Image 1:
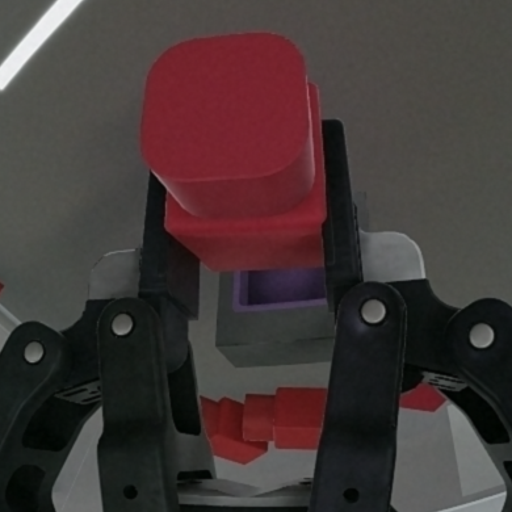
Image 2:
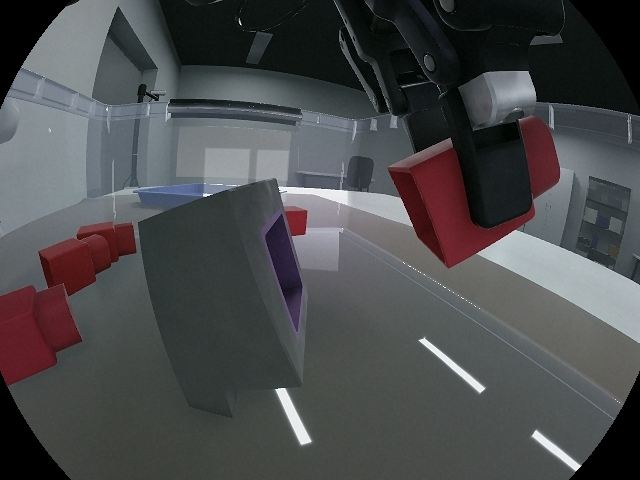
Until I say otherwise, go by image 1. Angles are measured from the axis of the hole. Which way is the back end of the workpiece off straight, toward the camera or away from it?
Toward the camera, by 16°.
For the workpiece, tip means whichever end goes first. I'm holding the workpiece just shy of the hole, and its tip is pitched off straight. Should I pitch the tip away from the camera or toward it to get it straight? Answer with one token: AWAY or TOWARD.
TOWARD
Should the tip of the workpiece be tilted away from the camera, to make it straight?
No
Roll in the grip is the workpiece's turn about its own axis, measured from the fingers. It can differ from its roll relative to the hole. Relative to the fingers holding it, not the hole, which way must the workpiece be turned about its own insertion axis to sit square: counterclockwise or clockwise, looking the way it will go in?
Counterclockwise
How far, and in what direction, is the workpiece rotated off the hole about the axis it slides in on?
2 degrees clockwise
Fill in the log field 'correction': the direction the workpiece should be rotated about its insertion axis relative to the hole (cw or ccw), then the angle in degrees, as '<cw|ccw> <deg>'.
ccw 2
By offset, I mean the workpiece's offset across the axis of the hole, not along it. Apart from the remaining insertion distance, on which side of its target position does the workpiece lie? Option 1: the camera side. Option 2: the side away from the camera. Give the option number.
1
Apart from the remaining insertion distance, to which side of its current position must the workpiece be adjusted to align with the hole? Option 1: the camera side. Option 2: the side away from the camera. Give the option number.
2
